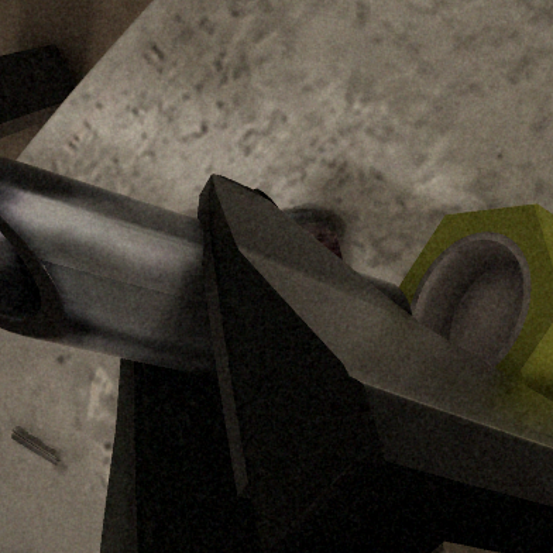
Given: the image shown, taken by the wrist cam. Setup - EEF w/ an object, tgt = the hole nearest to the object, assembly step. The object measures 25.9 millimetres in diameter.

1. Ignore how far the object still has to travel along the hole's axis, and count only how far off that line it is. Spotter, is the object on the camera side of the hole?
No
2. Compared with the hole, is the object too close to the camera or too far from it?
Too far
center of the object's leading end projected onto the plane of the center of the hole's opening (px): (389, 351)
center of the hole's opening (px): (465, 307)
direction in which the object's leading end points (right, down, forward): [0.71, 0.21, 0.68]
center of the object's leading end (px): (368, 342)
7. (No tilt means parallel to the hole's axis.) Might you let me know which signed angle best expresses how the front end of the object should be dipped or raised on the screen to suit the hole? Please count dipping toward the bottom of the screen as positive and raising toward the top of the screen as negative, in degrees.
+6°
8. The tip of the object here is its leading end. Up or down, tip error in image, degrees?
Up 6°
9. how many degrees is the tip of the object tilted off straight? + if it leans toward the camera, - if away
-2°
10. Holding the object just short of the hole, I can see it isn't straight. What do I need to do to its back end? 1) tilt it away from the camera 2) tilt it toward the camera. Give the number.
1
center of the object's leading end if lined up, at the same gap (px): (445, 297)
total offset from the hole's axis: 20.9 mm
